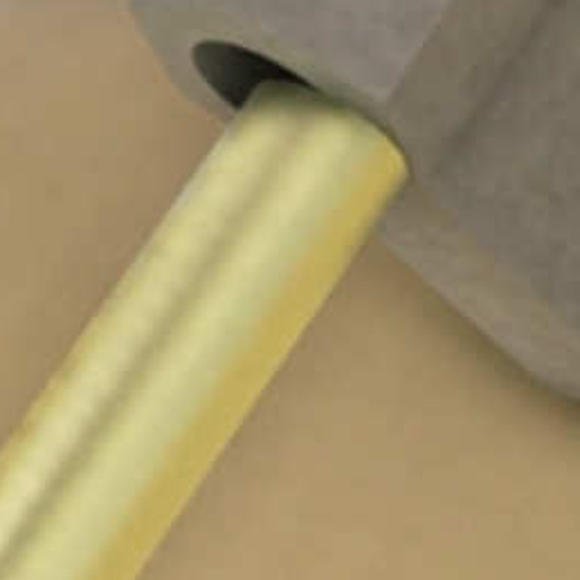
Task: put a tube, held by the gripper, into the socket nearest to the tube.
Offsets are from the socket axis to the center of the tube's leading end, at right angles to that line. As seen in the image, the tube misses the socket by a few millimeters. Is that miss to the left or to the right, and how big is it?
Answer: To the right, 4.9 mm
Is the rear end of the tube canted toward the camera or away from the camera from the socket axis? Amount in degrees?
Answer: toward, 1°
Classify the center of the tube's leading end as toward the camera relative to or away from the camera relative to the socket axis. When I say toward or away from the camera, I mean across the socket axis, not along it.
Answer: toward
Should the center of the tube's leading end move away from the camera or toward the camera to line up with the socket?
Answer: away
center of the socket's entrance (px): (273, 98)
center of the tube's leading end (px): (329, 133)
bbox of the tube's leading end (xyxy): [254, 80, 407, 186]
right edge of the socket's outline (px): (356, 149)
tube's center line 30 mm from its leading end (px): (105, 459)
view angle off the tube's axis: 69°
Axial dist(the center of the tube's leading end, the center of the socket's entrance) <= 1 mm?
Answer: yes
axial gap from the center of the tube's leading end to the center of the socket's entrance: 0.6 mm
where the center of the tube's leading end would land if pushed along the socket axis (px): (334, 126)
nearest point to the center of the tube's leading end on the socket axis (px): (269, 105)
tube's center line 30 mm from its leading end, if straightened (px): (107, 463)
